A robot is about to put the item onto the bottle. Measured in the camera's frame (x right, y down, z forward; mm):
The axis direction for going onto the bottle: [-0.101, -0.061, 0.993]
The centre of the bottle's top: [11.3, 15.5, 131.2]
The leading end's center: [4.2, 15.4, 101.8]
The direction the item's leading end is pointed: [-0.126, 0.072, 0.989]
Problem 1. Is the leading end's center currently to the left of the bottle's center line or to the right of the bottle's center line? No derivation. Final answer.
Left
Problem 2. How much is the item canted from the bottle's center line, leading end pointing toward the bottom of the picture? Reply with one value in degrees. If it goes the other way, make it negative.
8
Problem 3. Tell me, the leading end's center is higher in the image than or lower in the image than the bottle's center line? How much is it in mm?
1.8 mm higher
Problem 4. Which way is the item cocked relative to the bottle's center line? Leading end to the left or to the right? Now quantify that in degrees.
1° left
